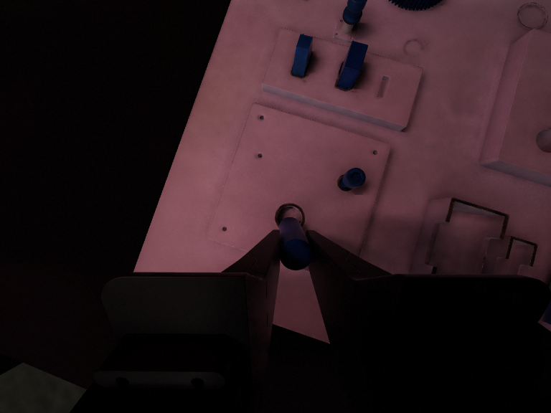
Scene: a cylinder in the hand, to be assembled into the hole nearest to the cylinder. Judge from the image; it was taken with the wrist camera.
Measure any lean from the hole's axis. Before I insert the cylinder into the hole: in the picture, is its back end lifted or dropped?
Dropped

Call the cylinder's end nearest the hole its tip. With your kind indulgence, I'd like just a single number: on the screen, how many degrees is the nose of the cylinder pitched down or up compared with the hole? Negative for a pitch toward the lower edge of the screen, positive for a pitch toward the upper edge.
+13°

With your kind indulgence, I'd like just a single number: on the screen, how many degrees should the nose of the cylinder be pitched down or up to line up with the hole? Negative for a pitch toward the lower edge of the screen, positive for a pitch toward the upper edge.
-13°

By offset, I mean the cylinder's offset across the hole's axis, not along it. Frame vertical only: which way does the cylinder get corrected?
Toward the top
